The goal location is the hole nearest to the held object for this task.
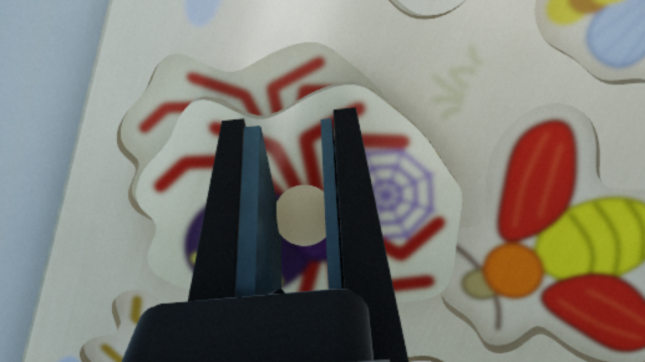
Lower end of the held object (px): (298, 218)
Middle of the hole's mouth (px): (264, 166)
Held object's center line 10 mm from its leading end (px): (296, 235)
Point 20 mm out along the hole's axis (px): (253, 202)

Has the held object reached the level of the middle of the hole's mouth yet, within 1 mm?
No
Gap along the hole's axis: 18.0 mm
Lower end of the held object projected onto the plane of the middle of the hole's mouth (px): (304, 184)

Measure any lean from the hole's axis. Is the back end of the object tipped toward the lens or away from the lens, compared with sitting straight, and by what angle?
Toward the lens, 6°

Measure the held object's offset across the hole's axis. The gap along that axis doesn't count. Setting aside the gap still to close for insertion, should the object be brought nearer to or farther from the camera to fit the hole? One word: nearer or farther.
nearer

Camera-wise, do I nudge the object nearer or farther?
nearer

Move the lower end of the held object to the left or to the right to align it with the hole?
Left
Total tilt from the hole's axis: 6°
